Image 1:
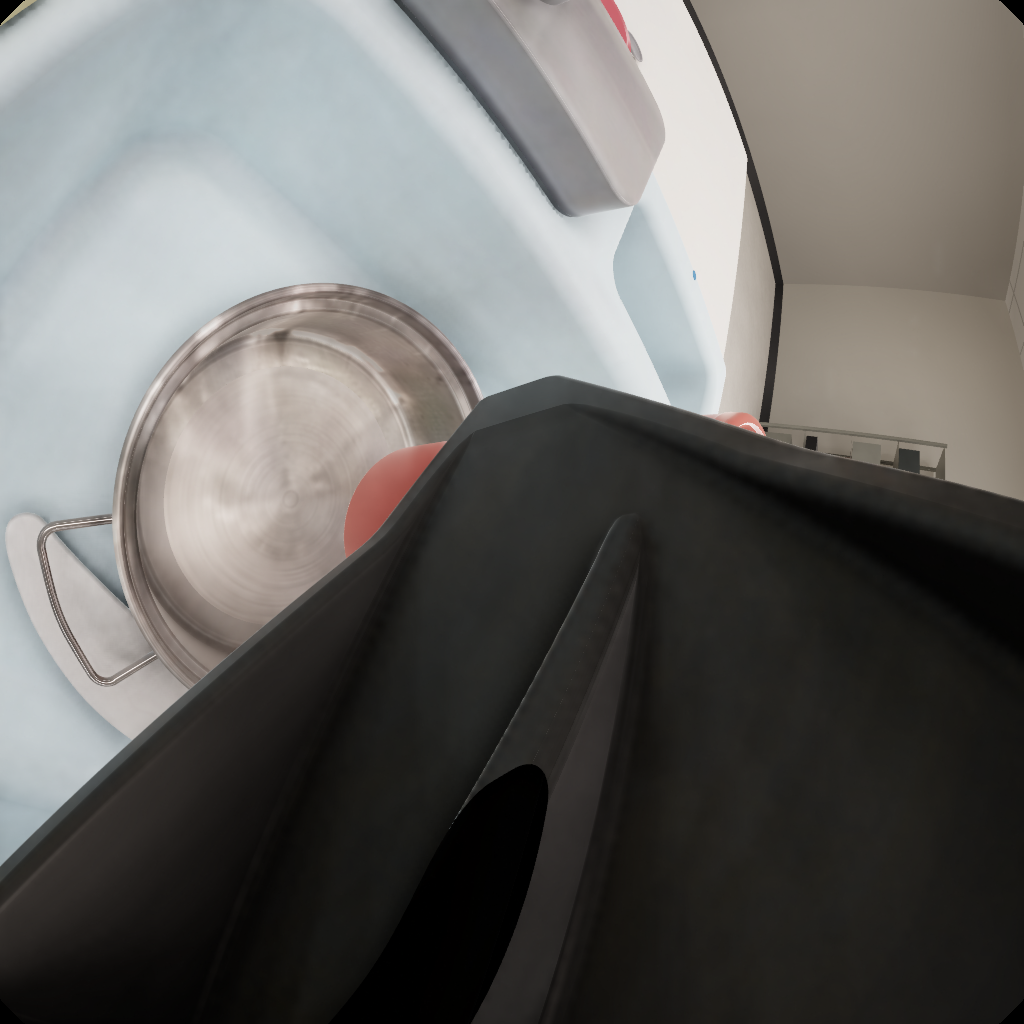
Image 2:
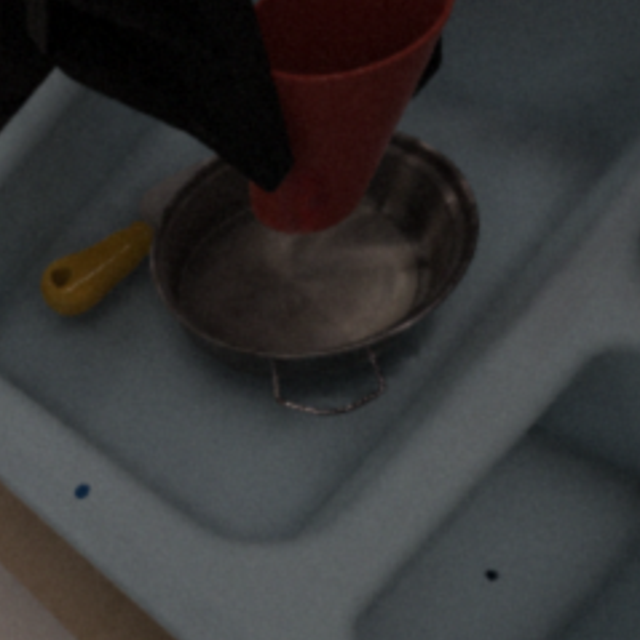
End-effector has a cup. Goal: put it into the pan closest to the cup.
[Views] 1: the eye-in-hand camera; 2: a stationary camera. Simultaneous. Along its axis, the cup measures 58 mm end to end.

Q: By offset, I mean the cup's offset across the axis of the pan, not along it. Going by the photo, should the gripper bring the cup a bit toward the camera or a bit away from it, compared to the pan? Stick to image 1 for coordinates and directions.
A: A bit toward the camera, 1.4 mm.
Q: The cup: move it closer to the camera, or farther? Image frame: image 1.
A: Closer
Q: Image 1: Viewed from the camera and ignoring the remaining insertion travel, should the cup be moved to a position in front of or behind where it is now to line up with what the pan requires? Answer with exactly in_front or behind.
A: in_front
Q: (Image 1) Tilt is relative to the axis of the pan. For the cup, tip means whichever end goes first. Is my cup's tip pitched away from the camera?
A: Yes.
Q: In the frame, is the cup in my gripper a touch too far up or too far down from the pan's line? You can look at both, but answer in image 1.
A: up
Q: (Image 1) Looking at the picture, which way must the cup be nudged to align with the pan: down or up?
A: Down
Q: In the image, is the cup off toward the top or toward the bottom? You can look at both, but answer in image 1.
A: Top
